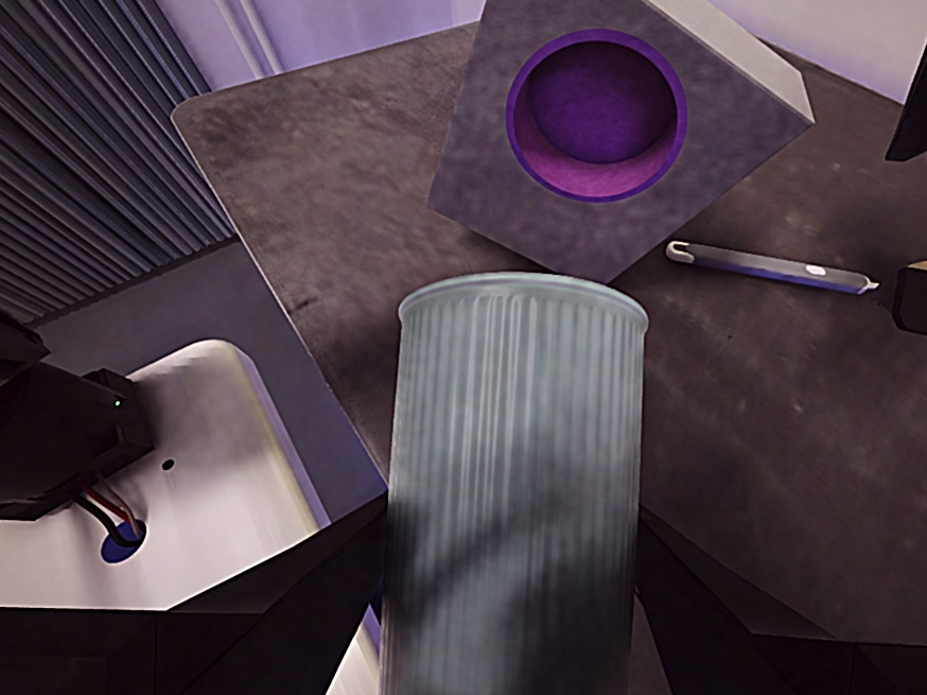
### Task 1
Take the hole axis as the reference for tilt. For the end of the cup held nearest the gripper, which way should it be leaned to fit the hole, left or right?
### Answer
left
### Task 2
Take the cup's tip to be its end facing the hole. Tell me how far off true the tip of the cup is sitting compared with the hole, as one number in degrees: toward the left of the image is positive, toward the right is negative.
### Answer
13°
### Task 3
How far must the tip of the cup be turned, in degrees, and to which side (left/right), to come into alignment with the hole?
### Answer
13 degrees, right
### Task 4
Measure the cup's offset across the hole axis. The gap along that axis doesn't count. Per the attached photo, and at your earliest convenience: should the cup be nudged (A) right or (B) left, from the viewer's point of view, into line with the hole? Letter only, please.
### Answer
A
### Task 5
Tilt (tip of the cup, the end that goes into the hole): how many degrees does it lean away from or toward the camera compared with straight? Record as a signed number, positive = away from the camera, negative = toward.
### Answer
-9°
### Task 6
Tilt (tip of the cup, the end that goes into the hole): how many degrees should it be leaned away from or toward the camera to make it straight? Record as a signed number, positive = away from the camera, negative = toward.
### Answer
9°
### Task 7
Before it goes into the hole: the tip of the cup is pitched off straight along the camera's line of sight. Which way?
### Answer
Toward the lens
